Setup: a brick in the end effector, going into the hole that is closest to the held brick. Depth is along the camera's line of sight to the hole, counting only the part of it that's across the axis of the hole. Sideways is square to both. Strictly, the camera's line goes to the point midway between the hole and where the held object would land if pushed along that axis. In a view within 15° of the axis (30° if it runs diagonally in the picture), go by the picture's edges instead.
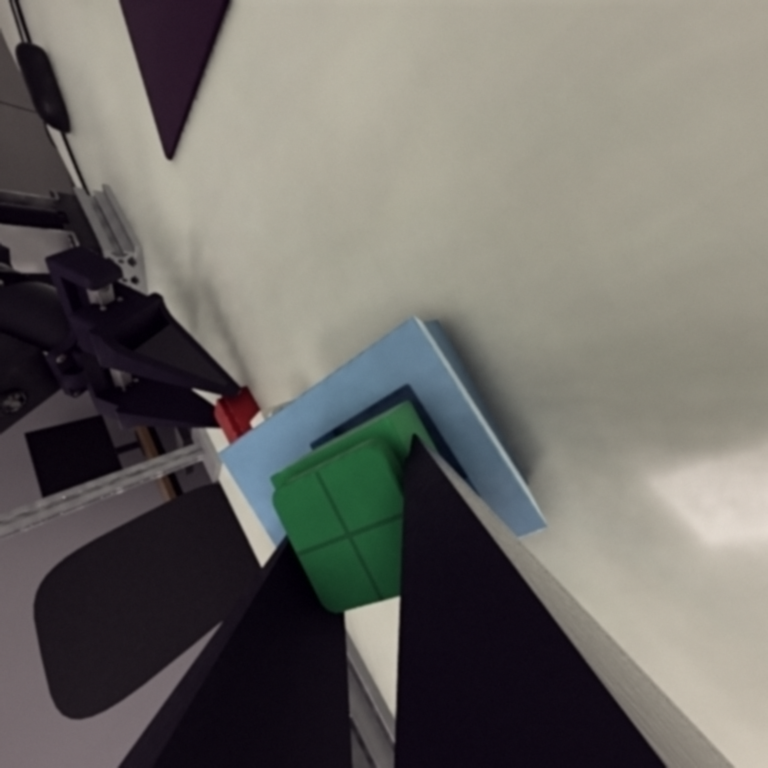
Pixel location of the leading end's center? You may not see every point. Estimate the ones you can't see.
(386,478)
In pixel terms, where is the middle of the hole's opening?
(389,469)
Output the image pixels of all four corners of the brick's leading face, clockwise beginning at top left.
(314,448), (409,399), (470,513), (366,549)
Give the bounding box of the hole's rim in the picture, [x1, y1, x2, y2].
[308, 382, 482, 546]
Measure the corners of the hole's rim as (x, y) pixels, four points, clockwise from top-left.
(308,444), (408,382), (482,499), (372,546)
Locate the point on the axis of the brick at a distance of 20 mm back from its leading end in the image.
(357,522)
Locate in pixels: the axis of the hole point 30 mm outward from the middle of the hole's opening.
(346,552)
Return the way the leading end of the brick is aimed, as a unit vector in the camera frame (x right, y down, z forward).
[0.29, -0.10, 0.95]
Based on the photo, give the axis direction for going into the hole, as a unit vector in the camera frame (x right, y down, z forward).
[0.25, -0.14, 0.96]
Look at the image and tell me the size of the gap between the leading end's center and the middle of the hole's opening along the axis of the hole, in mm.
1.6 mm
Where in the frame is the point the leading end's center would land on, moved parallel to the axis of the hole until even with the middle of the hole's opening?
(388,475)
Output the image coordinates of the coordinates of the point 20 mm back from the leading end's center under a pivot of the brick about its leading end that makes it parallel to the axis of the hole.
(361,527)
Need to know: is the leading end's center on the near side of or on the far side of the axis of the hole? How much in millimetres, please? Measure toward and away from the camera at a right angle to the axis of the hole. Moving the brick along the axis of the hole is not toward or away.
far side, 1.7 mm
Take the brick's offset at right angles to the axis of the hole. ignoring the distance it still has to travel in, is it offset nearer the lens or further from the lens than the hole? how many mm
further from the lens, 1.7 mm
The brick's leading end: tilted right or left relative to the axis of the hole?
right
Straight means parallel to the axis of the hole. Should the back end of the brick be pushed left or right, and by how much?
Right, 3°
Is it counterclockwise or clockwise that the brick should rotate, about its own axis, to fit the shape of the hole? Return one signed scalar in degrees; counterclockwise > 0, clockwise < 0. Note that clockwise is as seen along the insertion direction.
3
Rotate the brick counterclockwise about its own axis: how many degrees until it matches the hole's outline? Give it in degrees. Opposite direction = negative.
3
